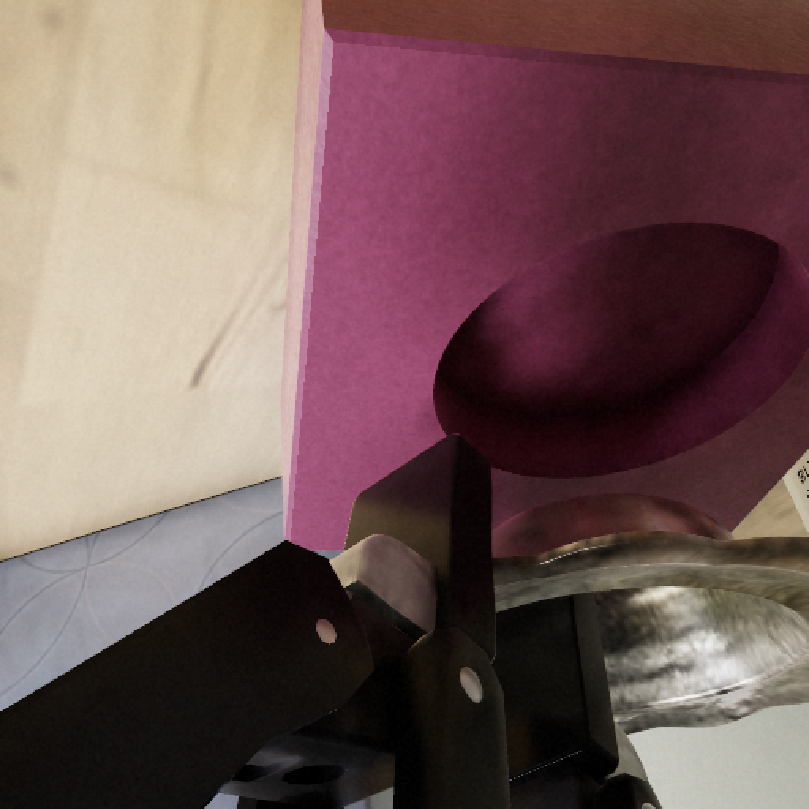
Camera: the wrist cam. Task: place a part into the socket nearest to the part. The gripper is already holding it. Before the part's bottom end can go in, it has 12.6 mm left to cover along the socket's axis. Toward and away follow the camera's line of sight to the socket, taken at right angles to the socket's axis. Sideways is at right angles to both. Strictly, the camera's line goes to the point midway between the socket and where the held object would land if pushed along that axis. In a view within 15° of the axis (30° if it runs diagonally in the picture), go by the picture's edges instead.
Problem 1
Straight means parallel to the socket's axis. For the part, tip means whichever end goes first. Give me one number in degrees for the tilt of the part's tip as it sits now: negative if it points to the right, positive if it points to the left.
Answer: -6.5°
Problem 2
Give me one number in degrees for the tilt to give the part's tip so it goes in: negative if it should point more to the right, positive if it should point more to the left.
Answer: +6.5°
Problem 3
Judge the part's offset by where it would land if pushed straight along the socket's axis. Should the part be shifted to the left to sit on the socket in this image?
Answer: No
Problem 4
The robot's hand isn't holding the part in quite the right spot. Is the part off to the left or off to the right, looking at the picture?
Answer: It's off to the left.
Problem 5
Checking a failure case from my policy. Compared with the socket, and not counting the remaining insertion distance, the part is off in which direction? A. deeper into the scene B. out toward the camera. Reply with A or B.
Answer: A
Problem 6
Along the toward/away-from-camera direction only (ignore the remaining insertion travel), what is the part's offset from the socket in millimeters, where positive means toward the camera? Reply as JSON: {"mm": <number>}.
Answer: {"mm": -29}
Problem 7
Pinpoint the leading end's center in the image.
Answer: (592, 540)
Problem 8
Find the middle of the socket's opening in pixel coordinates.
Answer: (620, 374)
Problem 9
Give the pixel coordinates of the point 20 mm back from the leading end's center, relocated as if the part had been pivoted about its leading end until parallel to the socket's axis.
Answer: (623, 645)
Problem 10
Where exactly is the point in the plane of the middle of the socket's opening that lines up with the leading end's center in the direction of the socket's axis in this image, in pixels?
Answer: (576, 482)
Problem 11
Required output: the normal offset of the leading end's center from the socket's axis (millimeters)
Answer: 32 mm
